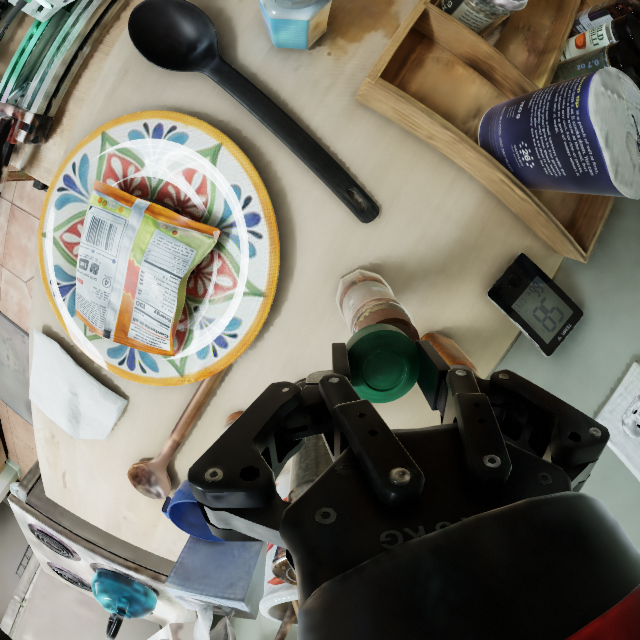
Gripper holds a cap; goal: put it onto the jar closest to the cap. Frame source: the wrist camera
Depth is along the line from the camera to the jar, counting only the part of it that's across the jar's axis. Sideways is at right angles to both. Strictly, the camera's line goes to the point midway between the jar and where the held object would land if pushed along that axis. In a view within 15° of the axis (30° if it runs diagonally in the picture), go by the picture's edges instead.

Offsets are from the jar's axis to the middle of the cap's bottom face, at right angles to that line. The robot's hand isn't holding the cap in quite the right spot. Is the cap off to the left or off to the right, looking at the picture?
It's off to the left.
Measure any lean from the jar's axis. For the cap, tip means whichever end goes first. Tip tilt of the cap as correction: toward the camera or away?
As correction, the tip should be tilted 8° toward the camera.
